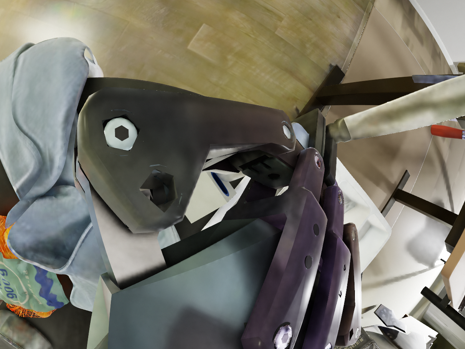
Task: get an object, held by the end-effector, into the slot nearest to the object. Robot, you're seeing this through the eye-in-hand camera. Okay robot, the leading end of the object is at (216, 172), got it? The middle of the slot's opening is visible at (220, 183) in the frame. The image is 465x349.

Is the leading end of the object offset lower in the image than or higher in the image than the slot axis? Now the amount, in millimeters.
9.2 mm higher
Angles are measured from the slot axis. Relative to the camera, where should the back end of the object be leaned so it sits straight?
Away from the camera
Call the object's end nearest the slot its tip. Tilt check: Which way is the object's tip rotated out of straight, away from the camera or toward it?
The tip is rotated 22° away from the camera.
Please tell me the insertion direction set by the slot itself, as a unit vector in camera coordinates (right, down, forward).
[-0.72, 0.50, 0.48]
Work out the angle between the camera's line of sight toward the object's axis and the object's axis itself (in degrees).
35
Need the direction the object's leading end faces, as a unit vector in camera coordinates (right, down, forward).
[-0.62, 0.20, 0.76]
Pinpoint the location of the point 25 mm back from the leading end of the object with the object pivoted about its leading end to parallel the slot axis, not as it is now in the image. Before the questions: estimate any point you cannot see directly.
(237, 157)
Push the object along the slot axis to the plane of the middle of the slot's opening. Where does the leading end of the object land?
(214, 174)
